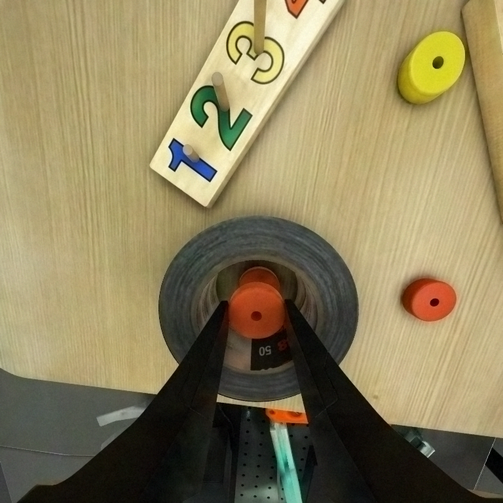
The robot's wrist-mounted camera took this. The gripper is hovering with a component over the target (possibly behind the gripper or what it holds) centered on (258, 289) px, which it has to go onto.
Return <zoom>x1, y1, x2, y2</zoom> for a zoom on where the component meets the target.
<zoom>200, 250, 320, 370</zoom>
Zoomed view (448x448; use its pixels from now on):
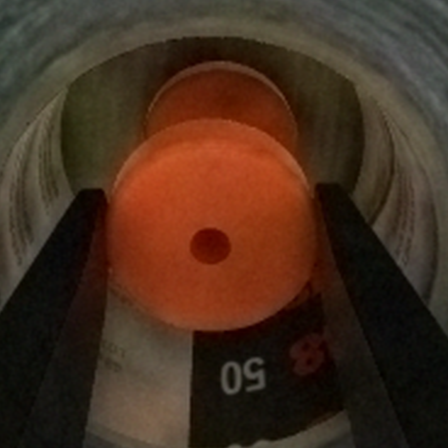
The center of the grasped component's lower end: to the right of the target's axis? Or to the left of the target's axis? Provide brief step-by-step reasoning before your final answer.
Leading end at (210, 208), target at (219, 148)
Gap along the axis ≈ 27.8 mm
Pushed straight on, it lands at (210, 147)
Its miss has a component of 9.0 px to the left
Scale that way ≈ 4.27 px/mm
Offset = 9.0 / 4.27 = 2.1 mm
Final answer: left
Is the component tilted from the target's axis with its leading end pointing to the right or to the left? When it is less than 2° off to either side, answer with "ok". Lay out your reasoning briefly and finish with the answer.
Leading end at (210, 208)
10 mm back along its center line: (211, 242)
If it were straight, that would be at (210, 239)
The difference has a component of 0.2 px to the right
At about 5.92 px/mm, that's 0.2 / 5.92 = 0.0 mm
Its tail end leans asin(0.0 / 10) = 0° that way
Final answer: ok
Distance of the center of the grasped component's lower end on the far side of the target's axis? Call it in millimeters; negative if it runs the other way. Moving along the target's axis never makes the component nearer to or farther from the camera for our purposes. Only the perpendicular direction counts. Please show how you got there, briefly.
Leading end at (210, 208), target at (219, 148)
Gap along the axis ≈ 27.8 mm
Pushed straight on, it lands at (210, 147)
Its miss has a component of 0.9 px nearer to the camera
Scale that way ≈ 4.06 px/mm
Offset = 0.9 / 4.06 = 0.2 mm
Final answer: -0.2
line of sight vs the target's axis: 24°
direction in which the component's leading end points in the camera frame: [0.03, -0.22, 0.98]
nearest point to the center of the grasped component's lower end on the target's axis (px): (222, 209)
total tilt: 3°
